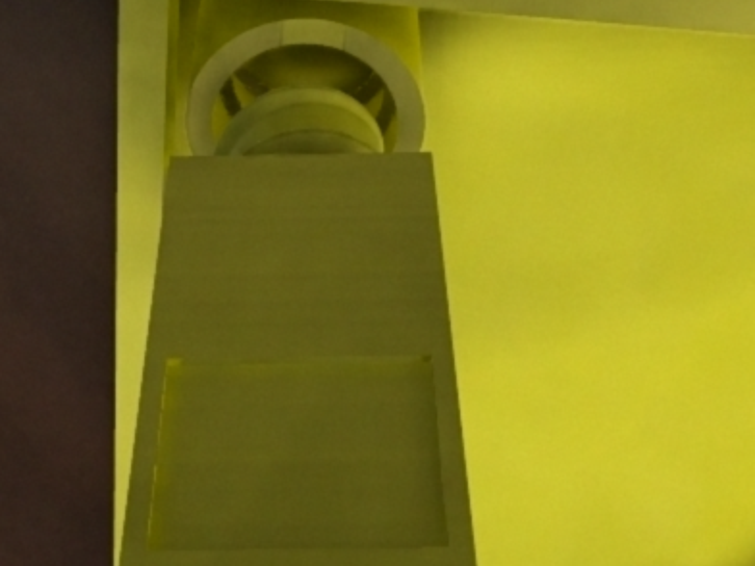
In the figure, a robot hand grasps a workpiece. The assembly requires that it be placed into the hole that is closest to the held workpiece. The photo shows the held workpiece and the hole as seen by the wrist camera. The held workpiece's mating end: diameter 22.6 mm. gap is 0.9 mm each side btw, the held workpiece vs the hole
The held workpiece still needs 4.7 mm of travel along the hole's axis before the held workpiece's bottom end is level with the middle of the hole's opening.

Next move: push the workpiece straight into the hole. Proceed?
Not yet. Swing the workpiece's tail end 2° to the far side, pivoting on its leading end. Then guide it straight in.

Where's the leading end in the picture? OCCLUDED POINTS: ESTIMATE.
(304, 148)

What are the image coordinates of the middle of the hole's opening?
(305, 126)

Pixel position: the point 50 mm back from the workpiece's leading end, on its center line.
(303, 393)

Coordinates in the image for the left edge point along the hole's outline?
(211, 123)

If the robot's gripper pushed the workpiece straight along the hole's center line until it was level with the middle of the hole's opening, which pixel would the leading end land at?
(305, 129)

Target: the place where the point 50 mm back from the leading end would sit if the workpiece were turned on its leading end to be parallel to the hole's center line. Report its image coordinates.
(297, 407)
